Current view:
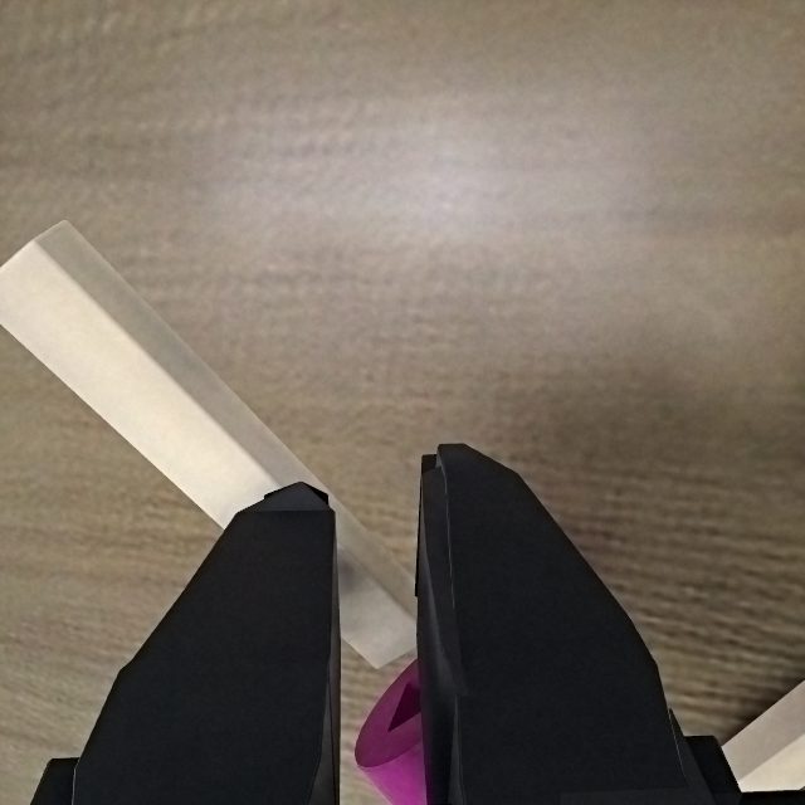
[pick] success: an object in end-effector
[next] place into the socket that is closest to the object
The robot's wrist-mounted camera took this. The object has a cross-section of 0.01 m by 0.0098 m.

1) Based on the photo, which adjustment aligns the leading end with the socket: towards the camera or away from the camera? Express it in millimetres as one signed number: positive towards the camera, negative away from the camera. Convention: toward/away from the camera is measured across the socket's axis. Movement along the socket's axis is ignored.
0

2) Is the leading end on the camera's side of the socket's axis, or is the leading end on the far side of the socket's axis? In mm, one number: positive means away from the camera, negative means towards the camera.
0

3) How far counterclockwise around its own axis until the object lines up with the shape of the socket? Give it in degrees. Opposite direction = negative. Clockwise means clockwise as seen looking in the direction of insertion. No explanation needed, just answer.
-6

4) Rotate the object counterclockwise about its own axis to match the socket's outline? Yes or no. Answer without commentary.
No

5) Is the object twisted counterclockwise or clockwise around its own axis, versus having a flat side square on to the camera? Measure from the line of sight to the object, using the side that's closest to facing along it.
Clockwise

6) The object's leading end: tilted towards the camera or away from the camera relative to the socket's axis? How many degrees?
21 deg away

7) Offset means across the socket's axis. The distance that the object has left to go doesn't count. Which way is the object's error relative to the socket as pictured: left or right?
Right
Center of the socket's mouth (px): [426, 687]
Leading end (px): [403, 629]
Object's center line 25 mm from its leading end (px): [290, 519]
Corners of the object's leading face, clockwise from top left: [375, 620], [427, 589], [433, 639], [376, 672]
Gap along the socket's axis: 8 mm
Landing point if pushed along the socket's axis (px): [440, 672]
